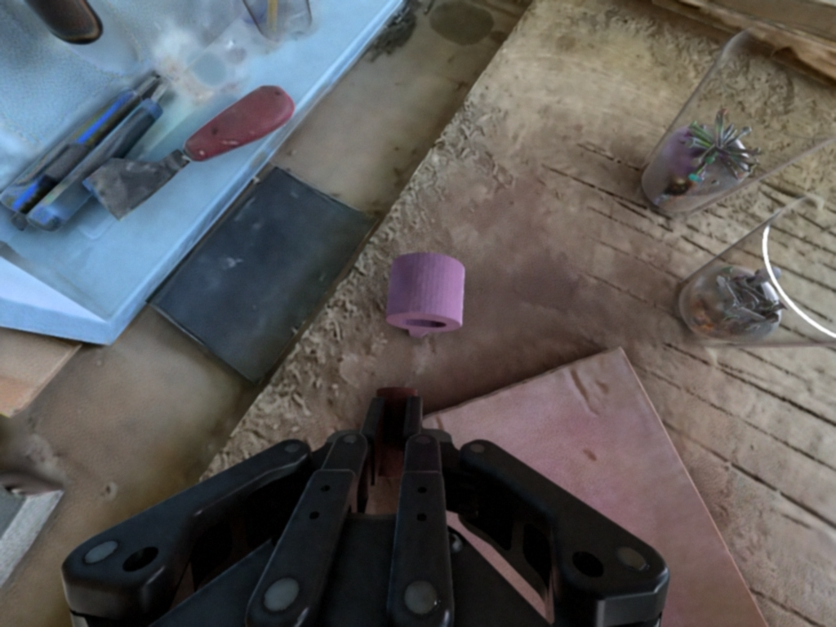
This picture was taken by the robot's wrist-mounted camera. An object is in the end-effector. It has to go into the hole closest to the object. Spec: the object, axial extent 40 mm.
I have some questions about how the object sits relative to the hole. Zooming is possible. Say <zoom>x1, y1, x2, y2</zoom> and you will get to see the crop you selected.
<zoom>290, 240, 540, 490</zoom>
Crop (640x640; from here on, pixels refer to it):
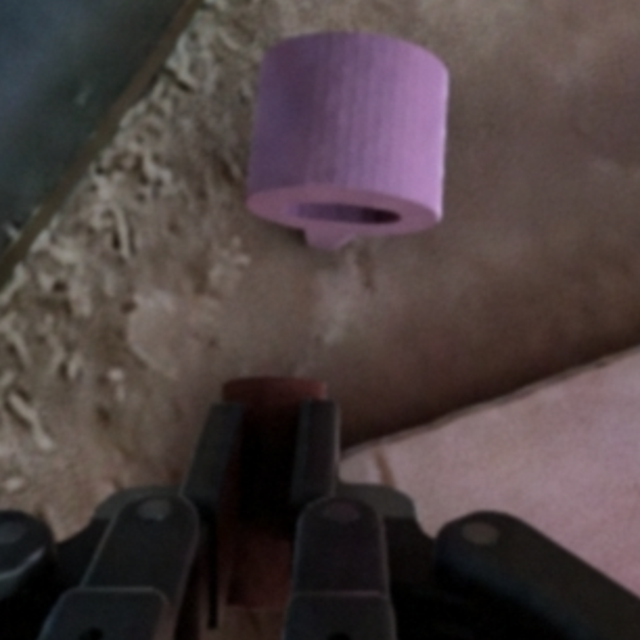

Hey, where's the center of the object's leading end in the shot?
(274, 378)

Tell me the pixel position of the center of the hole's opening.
(341, 213)

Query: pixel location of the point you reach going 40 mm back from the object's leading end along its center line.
(269, 606)

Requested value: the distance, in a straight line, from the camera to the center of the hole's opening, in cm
16.5 cm

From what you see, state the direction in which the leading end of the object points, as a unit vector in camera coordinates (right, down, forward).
[0.00, -0.95, 0.32]

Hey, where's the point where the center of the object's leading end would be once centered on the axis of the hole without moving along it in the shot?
(327, 382)

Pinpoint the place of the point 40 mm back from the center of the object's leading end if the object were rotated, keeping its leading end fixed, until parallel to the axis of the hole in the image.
(251, 603)

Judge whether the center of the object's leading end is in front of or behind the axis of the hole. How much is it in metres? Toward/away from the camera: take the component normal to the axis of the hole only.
behind, 0.006 m

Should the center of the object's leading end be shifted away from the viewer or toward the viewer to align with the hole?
toward

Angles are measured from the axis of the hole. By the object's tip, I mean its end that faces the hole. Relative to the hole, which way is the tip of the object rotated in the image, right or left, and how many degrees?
Left, 4.7 degrees

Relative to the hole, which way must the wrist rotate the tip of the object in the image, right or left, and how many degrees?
Right, 4.7 degrees

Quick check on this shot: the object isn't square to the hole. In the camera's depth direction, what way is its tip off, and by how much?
Away from the camera, 3.4°

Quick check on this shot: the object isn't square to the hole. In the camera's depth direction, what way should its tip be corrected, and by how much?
Toward the camera, 3.4°
